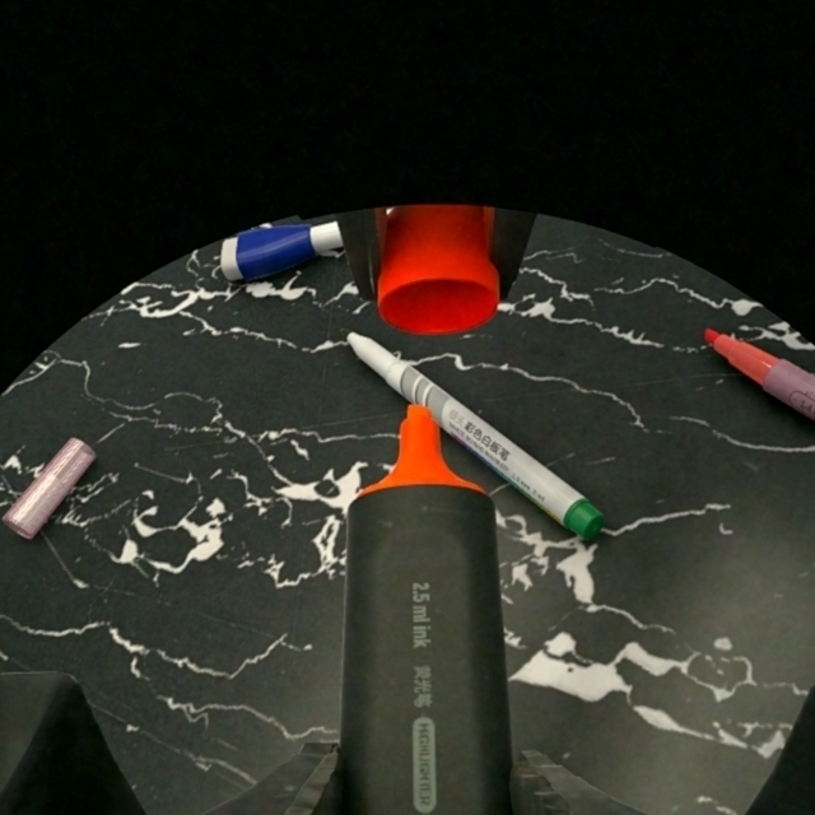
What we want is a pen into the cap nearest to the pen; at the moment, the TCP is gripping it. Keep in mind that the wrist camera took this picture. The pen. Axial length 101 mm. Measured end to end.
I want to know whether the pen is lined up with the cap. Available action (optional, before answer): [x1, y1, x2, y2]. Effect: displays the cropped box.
[270, 240, 570, 540]
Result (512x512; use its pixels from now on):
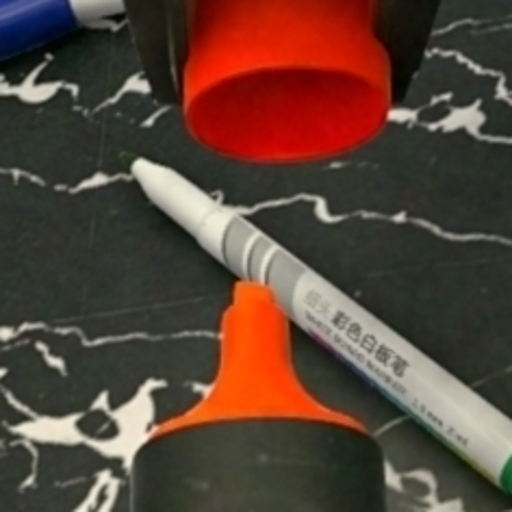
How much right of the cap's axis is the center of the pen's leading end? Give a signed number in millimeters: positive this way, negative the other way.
-4.4
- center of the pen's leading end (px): [254, 281]
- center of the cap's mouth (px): [287, 114]
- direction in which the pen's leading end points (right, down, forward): [0.00, -0.73, 0.68]
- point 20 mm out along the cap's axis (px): [289, 224]
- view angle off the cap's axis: 42 degrees
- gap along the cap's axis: 27.4 mm
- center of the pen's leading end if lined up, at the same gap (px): [290, 269]
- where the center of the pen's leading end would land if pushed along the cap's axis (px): [254, 127]
